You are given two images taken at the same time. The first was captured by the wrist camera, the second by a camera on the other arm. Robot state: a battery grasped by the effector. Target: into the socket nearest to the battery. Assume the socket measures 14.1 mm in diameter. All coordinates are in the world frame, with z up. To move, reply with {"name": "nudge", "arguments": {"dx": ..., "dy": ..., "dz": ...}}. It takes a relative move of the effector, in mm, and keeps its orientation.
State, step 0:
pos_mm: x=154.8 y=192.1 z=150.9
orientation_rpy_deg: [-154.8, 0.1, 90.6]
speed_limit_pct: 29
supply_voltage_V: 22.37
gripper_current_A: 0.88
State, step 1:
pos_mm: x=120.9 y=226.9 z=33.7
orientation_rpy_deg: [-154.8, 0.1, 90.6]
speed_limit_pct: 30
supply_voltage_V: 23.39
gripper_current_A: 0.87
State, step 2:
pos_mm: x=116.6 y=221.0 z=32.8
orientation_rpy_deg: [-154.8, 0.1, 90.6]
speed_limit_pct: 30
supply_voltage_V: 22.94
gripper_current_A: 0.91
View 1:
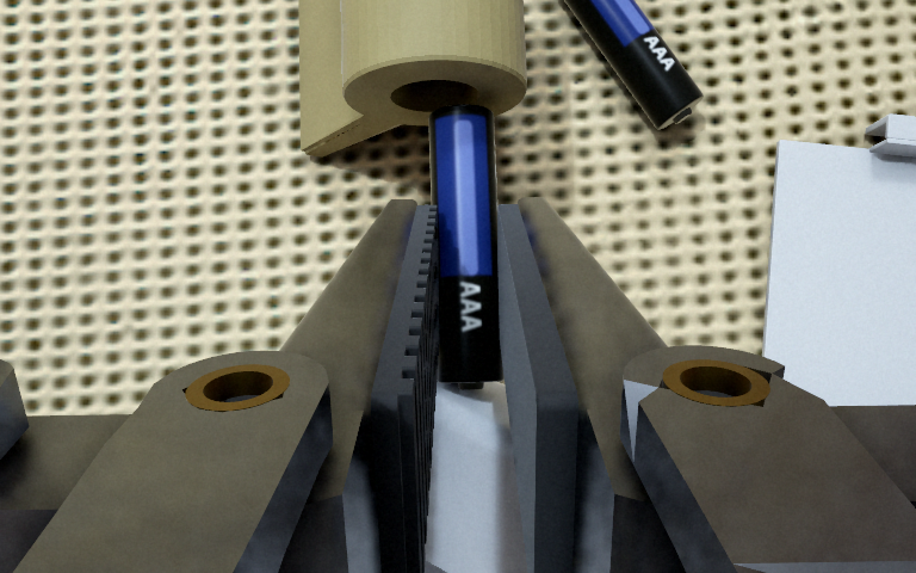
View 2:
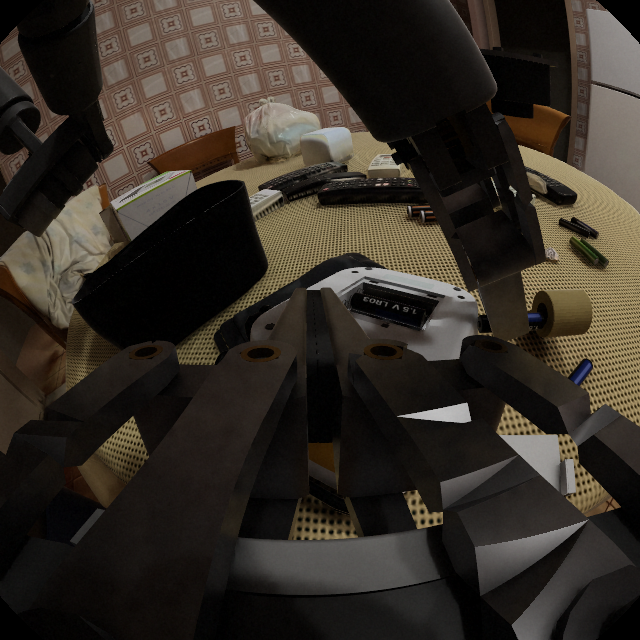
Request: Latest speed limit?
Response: 30%

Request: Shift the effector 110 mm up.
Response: {"name": "nudge", "arguments": {"dx": 0.0, "dy": 0.0, "dz": 110.0}}

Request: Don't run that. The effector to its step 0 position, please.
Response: {"name": "nudge", "arguments": {"dx": 38.2, "dy": -28.9, "dz": 118.1}}
